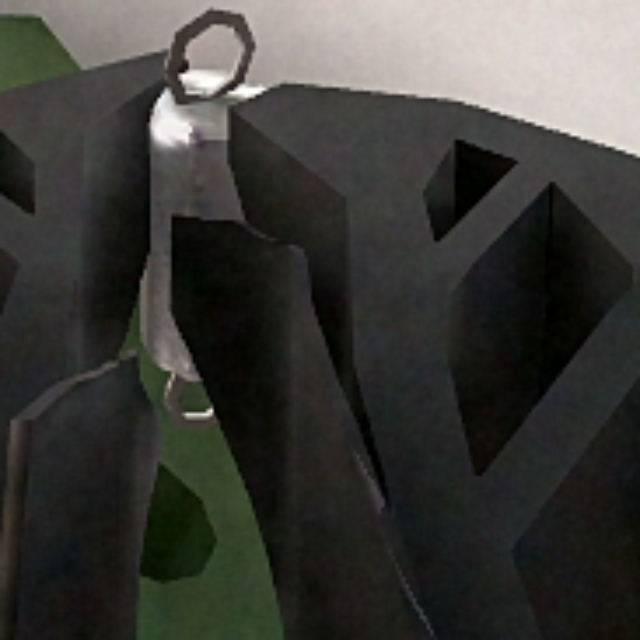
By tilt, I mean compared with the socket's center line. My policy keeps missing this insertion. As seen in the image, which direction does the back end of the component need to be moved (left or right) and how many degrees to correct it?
Right, 24 degrees

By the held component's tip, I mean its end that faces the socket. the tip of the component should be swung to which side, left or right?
left

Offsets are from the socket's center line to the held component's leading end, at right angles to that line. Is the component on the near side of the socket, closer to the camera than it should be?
No

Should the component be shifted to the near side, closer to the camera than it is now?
Yes

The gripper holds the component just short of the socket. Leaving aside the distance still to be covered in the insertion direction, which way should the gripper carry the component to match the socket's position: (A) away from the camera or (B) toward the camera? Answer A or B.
B

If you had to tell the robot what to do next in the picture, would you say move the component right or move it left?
I'd say move it left.

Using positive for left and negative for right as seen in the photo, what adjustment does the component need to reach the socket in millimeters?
+1 mm
